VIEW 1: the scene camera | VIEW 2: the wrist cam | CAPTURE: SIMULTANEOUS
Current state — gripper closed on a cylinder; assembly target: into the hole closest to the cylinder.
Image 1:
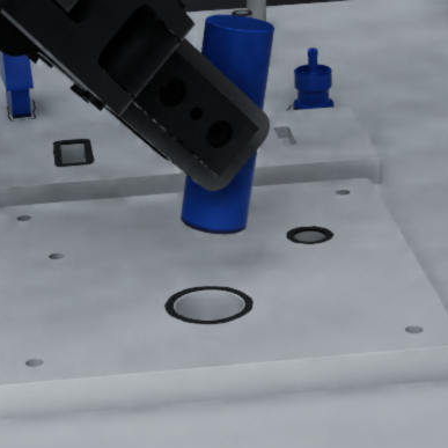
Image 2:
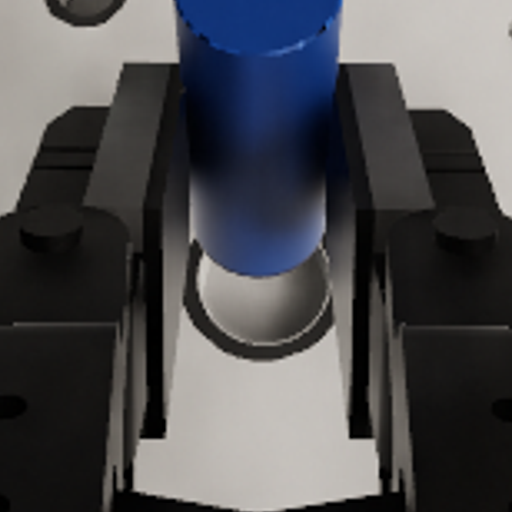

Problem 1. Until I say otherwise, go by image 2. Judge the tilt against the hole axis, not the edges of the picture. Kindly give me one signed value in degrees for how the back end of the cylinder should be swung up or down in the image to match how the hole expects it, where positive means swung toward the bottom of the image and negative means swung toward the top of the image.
+10°

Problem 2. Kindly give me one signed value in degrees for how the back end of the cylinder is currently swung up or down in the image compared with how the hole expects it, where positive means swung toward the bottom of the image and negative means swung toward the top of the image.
-10°

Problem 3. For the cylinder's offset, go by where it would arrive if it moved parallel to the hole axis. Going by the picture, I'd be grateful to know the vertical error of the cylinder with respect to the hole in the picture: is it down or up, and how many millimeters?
Up, 2.2 mm

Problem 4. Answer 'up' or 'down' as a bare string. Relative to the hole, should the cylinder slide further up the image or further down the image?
down
